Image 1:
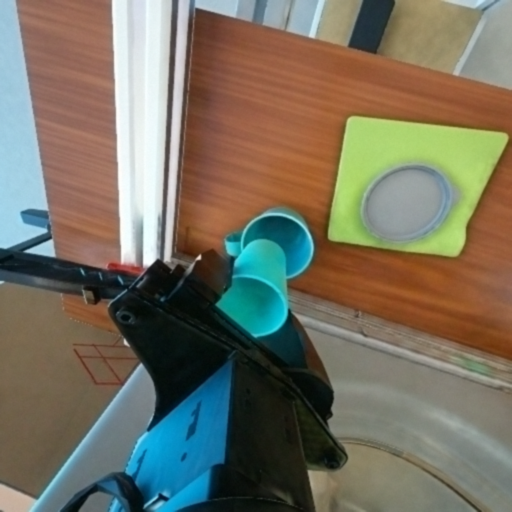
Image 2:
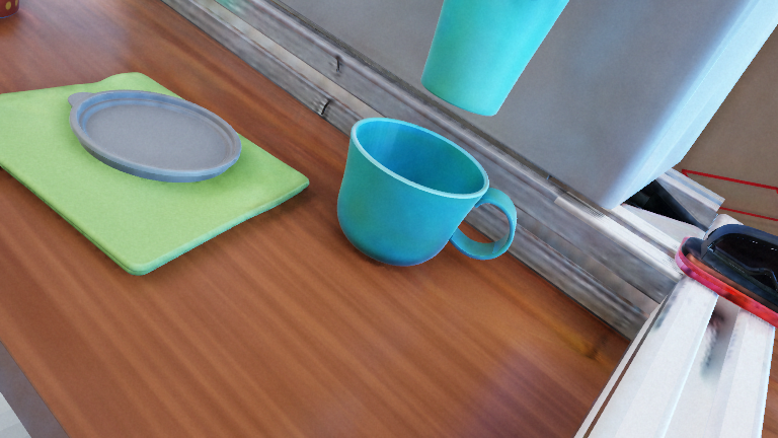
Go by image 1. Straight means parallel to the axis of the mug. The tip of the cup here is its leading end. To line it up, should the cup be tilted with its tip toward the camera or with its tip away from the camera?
Tilt it 3° with its tip away from the camera.

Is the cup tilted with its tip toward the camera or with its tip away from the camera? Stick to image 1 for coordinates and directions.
It's tilted 3° with its tip toward the camera.

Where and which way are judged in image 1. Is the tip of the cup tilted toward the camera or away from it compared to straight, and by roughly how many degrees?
Toward the camera, 3°

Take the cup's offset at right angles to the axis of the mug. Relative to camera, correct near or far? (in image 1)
Far

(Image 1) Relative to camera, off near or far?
Near

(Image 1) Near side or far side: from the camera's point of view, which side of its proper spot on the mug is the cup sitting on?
Near side

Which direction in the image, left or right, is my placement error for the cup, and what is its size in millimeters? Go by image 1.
Left, 6 mm

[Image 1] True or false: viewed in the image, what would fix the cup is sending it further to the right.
True

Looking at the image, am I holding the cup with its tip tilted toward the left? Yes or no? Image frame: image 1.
Yes

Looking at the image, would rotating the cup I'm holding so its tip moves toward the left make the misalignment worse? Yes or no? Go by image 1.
Yes
